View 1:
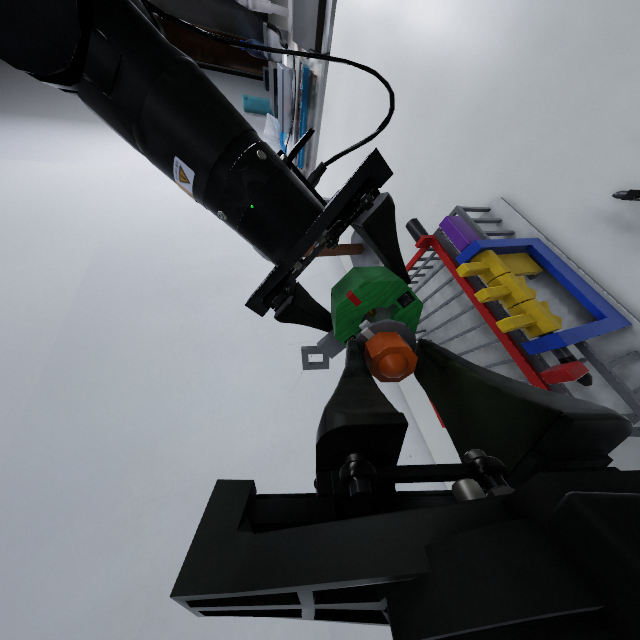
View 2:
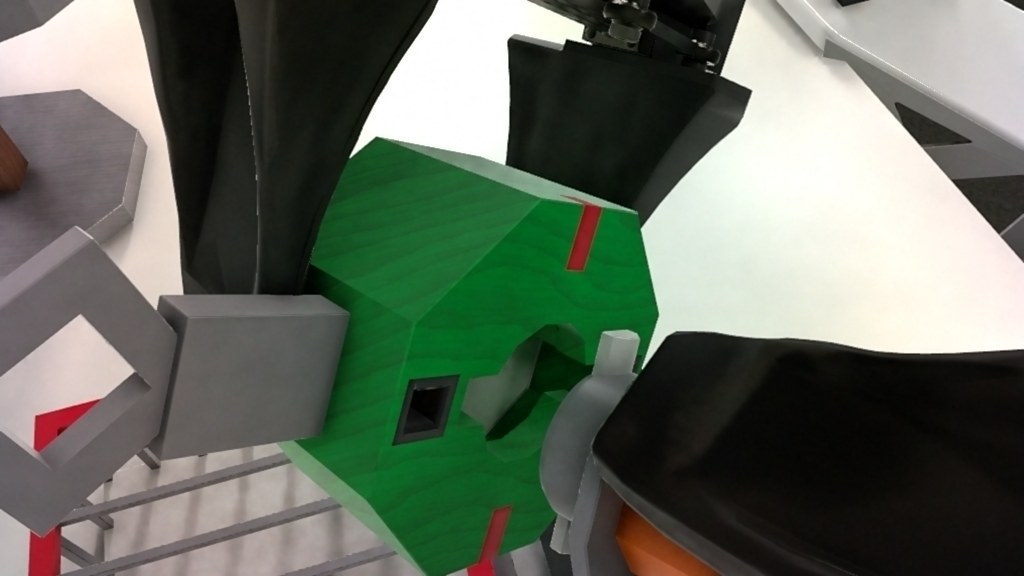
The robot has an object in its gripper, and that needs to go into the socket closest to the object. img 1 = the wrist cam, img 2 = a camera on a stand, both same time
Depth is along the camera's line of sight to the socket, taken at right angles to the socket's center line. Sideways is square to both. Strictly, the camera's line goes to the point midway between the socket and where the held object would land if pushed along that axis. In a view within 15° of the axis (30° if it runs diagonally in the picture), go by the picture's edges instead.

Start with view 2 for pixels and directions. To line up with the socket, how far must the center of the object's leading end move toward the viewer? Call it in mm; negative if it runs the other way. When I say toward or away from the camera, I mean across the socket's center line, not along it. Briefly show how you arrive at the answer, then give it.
View 2: leading end at x=582, y=436, socket at x=537, y=393
View 1: leading end at x=377, y=336, socket at x=377, y=321
Let g be the gap along the axis, d the offset away from view 2's camera, and s the offset downward in view 2
s ≈ 2.4 mm
In view 2 it looks 9.3 mm out along the axis: 0.85 g + 0.53 d - 0.01 s = 9.3
In view 1 it looks -5.3 mm across the axis (right is positive): 0.98 d - 0.2 s = -5.3
Solving: g = 14.0 mm, d = -4.9 mm
So: -4.9
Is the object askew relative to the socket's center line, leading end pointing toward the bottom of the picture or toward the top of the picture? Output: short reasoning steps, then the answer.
Leading end at x=582, y=436
10 mm back along its center line: x=636, y=462
If it were straight, that would be at x=634, y=466
The difference has a component of 4.9 px toward the top of the picture
At about 6.84 px/mm, that's 4.9 / 6.84 = 0.7 mm
Its rear end leans asin(0.7 / 10) = 4° that way, so its leading end points toward the bottom of the picture
So: down
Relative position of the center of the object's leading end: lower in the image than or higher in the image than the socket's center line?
lower
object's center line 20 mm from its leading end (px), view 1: x=386, y=353
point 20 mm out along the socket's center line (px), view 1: x=386, y=336
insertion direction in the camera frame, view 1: [-0.04, -0.49, 0.87]
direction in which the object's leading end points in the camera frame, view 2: [-0.75, -0.27, 0.60]
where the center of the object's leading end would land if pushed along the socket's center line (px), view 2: x=516, y=397
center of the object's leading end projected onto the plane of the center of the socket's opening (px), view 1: x=372, y=326
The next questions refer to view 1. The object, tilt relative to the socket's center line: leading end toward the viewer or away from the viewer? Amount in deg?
4 deg away
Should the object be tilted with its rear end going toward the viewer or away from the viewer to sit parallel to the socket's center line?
away
